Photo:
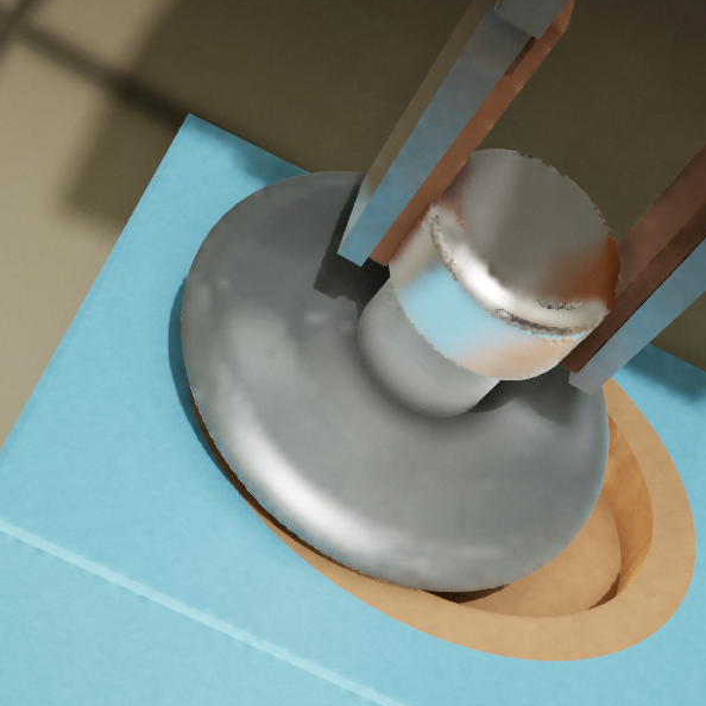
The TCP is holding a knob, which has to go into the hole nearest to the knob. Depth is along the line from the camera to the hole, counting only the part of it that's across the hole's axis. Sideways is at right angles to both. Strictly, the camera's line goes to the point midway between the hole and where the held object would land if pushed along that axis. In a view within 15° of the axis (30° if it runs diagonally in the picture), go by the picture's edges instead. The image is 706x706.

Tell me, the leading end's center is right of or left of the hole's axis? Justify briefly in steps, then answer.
Leading end at (402, 375), hole at (451, 435)
Gap along the axis ≈ 9.5 mm
Pushed straight in, it lands at (375, 419)
Its miss has a component of 72.7 px left
Scale that way ≈ 6.57 px/mm
Offset = 72.7 / 6.57 = 11.1 mm
=> Left

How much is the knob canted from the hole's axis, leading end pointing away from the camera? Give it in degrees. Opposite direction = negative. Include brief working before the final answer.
If it were straight, the knob would be seen about 55° from end-on
It's seen about 41° from end-on
Its tail end leans 55 - 41 = 14° towards the camera, so its leading end points away from the camera
=> 14

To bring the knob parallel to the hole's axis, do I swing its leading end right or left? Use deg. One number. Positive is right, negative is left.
8

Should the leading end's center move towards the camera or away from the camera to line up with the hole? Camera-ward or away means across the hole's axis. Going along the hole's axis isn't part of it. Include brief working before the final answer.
Leading end at (402, 375), hole at (451, 435)
Gap along the axis ≈ 9.5 mm
Pushed straight in, it lands at (375, 419)
Its miss has a component of 26.5 px towards the camera
Scale that way ≈ 3.88 px/mm
Offset = 26.5 / 3.88 = 6.8 mm
=> Away
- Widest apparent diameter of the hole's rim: 461 px
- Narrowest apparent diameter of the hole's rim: 272 px
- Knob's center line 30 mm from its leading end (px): (502, 267)
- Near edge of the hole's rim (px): (375, 565)
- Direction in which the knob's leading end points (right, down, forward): [-0.44, 0.43, 0.79]
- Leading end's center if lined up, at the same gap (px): (478, 392)
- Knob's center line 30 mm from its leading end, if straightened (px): (494, 221)
